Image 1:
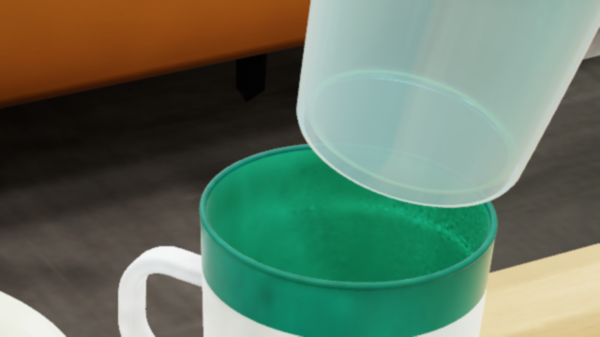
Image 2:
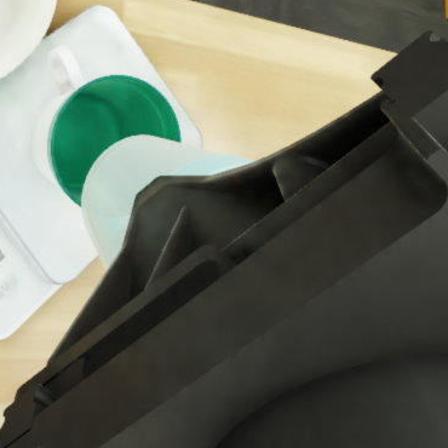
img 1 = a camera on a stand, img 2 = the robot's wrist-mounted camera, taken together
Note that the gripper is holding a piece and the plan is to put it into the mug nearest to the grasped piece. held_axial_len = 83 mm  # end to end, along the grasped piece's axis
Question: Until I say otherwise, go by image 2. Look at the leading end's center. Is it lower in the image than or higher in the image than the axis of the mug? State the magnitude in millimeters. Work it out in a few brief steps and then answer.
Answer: Leading end at (135, 192), mug at (119, 143)
Gap along the axis ≈ 29.0 mm
Pushed straight in, it lands at (116, 185)
Its miss has a component of 41.1 px toward the bottom of the picture
Scale that way ≈ 1.95 px/mm
Offset = 41.1 / 1.95 = 21.1 mm
Answer: Lower, 21.1 mm
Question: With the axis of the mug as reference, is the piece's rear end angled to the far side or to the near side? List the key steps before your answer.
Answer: Leading end at (135, 192)
10 mm back along its center line: (144, 199)
If it were straight, that would be at (142, 194)
The difference has a component of 2.5 px to the far side
At about 2.0 px/mm, that's 2.5 / 2.0 = 1.2 mm
Its rear end leans asin(1.2 / 10) = 7° that way, so its leading end points to the near side
Answer: Far side
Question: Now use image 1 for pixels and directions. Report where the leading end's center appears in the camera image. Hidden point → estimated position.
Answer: (408, 140)
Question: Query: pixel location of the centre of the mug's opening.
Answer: (348, 209)
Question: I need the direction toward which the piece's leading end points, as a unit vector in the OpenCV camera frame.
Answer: [-0.24, 0.80, 0.54]
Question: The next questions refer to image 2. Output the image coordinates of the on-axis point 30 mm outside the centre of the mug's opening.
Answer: (139, 146)
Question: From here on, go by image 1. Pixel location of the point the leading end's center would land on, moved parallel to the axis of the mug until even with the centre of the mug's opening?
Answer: (399, 246)
